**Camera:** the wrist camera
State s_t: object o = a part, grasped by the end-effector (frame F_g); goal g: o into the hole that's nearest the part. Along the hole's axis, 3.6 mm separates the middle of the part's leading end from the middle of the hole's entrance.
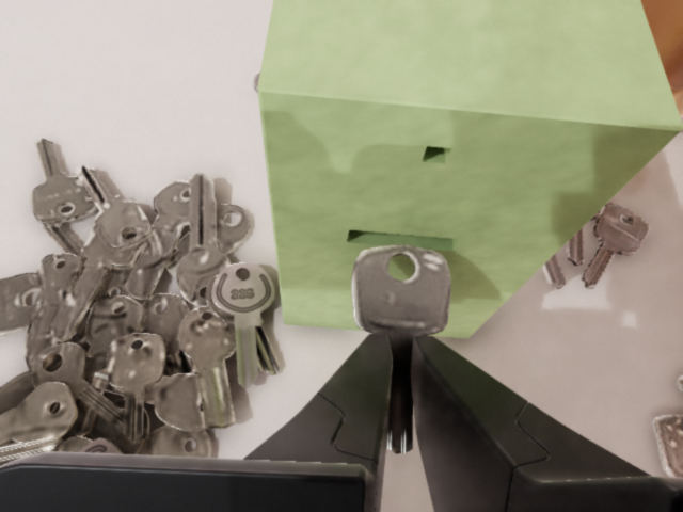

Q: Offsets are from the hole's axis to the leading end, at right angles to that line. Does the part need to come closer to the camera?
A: No.
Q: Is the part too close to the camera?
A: Yes.
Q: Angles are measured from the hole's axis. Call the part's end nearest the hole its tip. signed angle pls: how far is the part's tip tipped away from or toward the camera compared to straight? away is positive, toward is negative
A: -16°
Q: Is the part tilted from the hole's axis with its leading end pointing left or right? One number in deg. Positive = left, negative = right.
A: -1
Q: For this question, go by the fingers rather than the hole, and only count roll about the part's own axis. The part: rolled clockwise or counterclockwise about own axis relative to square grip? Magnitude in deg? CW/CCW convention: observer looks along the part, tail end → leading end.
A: 2° clockwise
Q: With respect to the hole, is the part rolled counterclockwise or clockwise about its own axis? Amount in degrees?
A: 1° counterclockwise
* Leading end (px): (401, 245)
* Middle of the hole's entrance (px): (403, 240)
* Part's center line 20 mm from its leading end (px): (400, 330)
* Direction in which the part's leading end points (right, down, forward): [0.04, -0.98, 0.19]
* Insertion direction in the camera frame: [0.06, -0.89, 0.45]
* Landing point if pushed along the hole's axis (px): (401, 231)
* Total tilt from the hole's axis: 16°
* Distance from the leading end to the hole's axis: 4 mm
